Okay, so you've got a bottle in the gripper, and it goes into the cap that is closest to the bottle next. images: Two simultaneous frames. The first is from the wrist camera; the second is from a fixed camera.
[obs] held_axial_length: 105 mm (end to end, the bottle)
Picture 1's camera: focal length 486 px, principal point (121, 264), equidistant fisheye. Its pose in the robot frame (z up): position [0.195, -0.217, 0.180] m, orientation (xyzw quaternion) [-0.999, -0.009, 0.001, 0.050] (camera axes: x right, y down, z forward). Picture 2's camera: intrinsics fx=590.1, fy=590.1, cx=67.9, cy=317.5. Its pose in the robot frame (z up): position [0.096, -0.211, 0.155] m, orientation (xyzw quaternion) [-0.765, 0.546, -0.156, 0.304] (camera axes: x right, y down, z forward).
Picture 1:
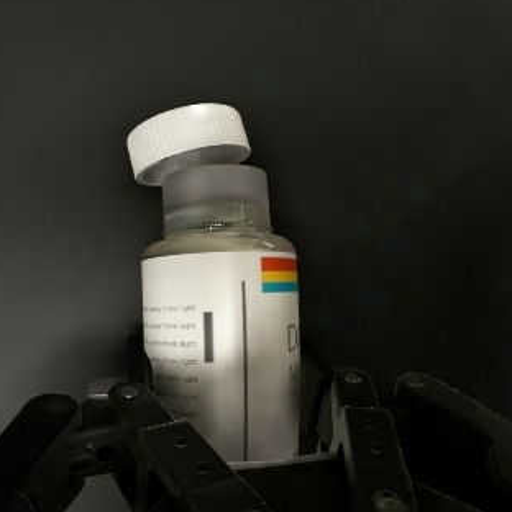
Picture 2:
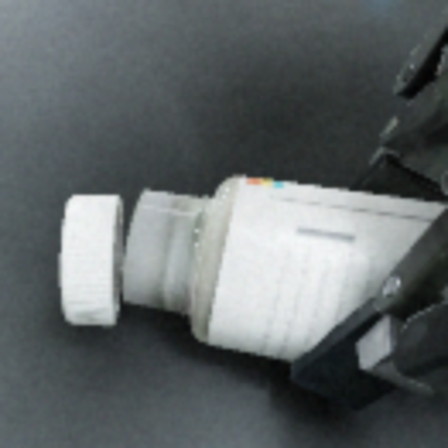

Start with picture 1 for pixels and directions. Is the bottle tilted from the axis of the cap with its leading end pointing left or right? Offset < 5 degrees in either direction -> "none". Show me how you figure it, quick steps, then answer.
Leading end at (214, 178)
50 mm back along its center line: (221, 330)
If it were straight, that would be at (249, 326)
The difference has a component of 28.4 px left
At about 3.08 px/mm, that's 28.4 / 3.08 = 9.2 mm
Its back end leans asin(9.2 / 50) = 11° that way, so its leading end points right
So: Right

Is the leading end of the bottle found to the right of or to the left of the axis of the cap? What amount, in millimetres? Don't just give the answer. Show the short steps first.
Leading end at (214, 178), cap at (193, 166)
Gap along the axis ≈ 5.6 mm
Pushed straight in, it lands at (209, 163)
Its miss has a component of 16.8 px right
Scale that way ≈ 2.98 px/mm
Offset = 16.8 / 2.98 = 5.6 mm
So: 5.6 mm right
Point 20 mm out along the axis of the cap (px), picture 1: (208, 224)
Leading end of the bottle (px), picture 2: (136, 246)
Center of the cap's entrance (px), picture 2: (117, 261)
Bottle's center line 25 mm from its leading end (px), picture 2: (217, 260)
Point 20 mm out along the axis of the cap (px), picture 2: (183, 263)
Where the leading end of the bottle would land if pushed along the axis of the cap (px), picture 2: (118, 246)

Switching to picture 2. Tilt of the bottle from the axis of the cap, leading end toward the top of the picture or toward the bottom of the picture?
Up

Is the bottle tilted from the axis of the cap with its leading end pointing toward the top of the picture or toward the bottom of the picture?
Up

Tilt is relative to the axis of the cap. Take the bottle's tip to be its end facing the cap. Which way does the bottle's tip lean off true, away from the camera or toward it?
Away

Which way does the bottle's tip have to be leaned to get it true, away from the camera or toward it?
Toward

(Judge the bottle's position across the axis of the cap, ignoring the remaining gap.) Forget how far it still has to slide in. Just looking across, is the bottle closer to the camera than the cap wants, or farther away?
farther away
